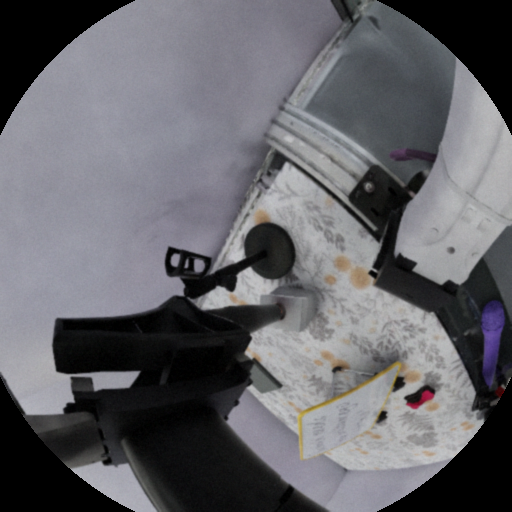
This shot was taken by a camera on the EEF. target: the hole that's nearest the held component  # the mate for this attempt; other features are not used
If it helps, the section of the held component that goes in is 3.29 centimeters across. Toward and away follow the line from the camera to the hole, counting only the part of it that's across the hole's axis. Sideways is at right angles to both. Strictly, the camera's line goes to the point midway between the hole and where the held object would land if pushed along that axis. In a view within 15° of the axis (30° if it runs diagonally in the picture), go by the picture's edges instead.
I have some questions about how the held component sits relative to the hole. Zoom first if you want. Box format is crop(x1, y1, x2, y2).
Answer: crop(200, 270, 300, 370)
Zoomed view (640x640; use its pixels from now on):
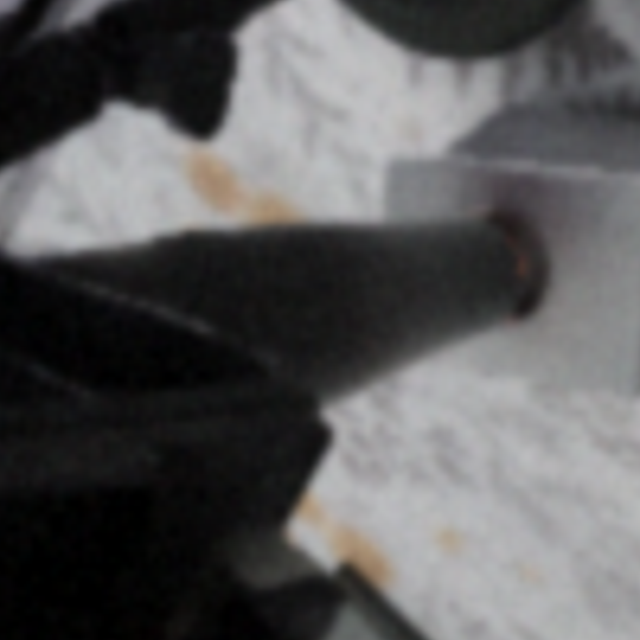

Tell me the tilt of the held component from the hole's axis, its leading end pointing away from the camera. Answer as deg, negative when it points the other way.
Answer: -1.2

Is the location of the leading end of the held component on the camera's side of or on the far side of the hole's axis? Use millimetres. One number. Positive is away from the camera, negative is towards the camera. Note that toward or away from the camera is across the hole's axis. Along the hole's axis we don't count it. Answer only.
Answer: 2
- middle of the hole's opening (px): (491, 268)
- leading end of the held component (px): (480, 272)
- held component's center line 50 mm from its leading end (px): (389, 295)
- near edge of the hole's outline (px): (547, 252)
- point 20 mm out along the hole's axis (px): (459, 277)

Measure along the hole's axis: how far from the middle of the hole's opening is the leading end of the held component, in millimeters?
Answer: Can't tell exactly at this size: about 0 to 20 mm. A closer look would settle it.
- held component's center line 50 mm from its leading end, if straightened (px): (393, 295)
